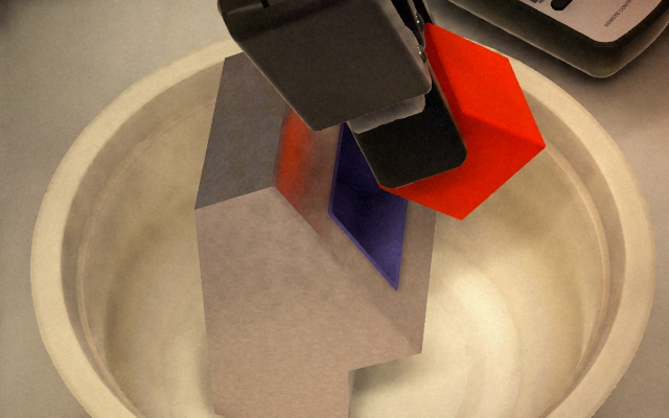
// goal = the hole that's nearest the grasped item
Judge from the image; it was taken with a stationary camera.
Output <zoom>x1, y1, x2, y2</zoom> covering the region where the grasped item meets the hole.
<zoom>170, 0, 520, 350</zoom>
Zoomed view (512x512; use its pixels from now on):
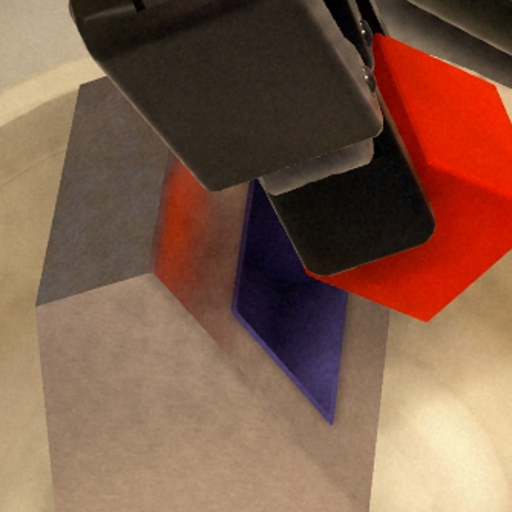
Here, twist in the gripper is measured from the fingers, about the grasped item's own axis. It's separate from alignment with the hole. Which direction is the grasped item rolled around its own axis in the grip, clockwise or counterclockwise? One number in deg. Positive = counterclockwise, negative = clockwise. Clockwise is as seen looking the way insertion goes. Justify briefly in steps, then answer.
Across its leading end, its midline runs from x=318, y=167 to x=368, y=300
Square in the fingers, that would run from x=332, y=175 to x=354, y=293
So it's rolled about 13° counterclockwise
=> 13
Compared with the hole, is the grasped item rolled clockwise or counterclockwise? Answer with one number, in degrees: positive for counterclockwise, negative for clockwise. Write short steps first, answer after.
Across its leading end, its midline runs from x=318, y=167 to x=368, y=300
Matched to the hole, that would run from x=334, y=176 to x=352, y=291
So it's rolled about 15° counterclockwise
=> 15
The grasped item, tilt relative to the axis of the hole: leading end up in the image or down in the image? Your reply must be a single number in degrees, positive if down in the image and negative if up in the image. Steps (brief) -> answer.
Leading end at x=342, y=232
20 mm back along its center line: x=426, y=159
If it were straight, that would be at x=449, y=201
The difference has a component of 47.1 px up in the image
At about 6.14 px/mm, that's 47.1 / 6.14 = 7.7 mm
Its back end leans asin(7.7 / 20) = 23° that way, so its leading end points down in the image
=> 23
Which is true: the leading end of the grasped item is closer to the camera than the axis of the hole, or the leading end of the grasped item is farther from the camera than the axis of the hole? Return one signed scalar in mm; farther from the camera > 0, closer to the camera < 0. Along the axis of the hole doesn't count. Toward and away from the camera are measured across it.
-2.4
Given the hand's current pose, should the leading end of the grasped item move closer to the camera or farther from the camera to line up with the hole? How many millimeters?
2.4 mm farther
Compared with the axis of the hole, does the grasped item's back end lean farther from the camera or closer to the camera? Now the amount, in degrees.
3 degrees closer
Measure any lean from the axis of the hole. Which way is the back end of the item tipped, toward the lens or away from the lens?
Toward the lens
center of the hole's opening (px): x=292, y=292
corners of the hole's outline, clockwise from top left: x=256, y=170, x=345, y=277, x=329, y=415, x=235, y=309
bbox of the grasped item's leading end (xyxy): [257, 141, 428, 323]
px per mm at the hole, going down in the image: 5.9
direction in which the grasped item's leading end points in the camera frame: [-0.66, 0.59, 0.47]
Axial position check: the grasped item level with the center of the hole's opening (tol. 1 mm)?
no
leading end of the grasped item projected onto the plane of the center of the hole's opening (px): x=274, y=253
